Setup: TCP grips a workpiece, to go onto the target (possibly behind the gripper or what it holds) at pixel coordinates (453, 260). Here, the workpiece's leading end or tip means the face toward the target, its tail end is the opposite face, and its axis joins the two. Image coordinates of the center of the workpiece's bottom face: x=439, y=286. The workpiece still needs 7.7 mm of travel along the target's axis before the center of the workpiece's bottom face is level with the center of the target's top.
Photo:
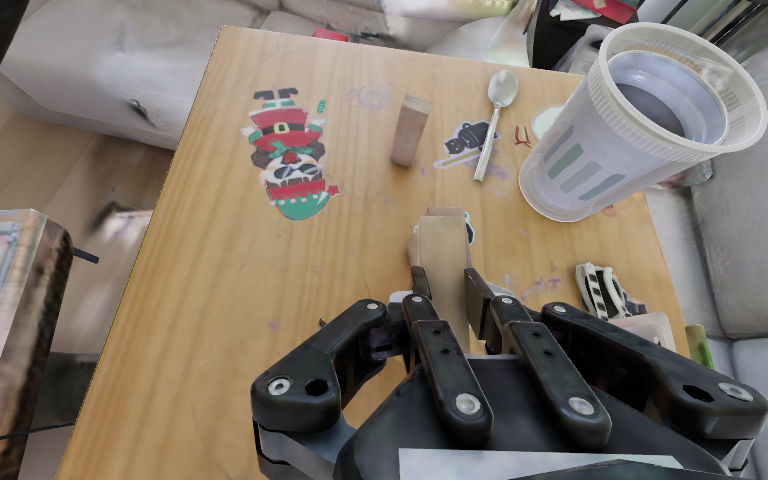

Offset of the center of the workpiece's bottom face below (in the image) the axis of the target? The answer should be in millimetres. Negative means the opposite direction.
19
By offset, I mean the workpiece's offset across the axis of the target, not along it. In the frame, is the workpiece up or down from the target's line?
It's down from the line in the frame.
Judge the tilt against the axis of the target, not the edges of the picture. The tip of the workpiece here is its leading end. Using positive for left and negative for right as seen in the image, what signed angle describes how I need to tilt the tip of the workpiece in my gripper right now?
7°
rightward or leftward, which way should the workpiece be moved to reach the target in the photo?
rightward
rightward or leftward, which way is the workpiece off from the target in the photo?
leftward
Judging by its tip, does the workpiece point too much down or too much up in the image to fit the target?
up
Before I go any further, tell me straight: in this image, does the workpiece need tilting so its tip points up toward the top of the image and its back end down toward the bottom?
No
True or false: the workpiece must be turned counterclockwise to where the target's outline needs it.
True
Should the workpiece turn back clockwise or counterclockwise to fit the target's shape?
counterclockwise
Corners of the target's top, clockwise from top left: x=427, y=206, x=463, y=206, x=482, y=321, x=440, y=323
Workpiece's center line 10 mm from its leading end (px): x=442, y=284
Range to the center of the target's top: 19.6 cm
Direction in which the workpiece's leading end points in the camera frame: [0.01, 0.26, 0.96]
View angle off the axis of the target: 26°
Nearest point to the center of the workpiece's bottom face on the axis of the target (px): x=457, y=256
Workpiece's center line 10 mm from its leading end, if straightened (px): x=444, y=282
